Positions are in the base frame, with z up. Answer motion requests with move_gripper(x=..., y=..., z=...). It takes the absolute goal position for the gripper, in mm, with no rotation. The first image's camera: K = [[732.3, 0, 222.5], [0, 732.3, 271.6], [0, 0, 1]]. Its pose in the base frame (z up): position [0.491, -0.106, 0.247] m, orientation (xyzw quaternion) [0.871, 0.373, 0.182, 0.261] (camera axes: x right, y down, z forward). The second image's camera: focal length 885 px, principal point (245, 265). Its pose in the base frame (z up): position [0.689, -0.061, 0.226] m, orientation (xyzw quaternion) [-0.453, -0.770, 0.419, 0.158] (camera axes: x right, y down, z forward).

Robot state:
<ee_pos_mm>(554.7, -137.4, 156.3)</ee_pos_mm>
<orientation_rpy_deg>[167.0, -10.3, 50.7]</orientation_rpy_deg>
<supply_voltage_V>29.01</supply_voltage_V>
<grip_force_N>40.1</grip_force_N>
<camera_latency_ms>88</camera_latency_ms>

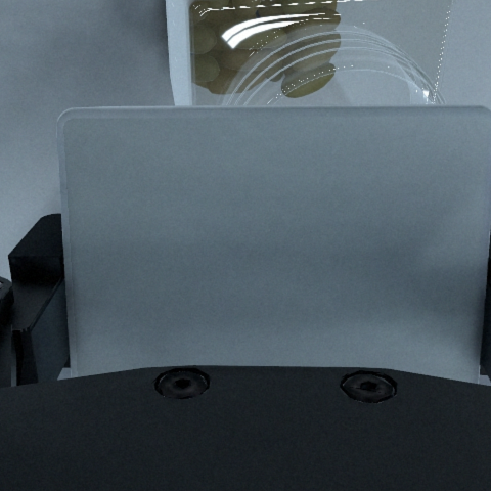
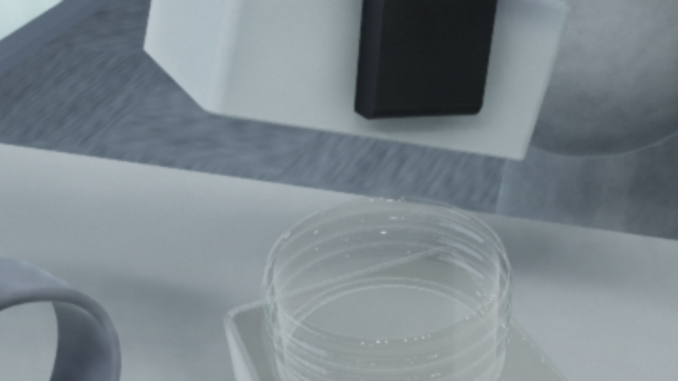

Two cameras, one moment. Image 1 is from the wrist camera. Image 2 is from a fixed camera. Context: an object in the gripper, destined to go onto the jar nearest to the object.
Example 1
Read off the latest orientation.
[167.0, -10.3, 50.7]

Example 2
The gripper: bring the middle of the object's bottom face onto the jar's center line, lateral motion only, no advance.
move_gripper(x=564.1, y=-120.4, z=156.3)
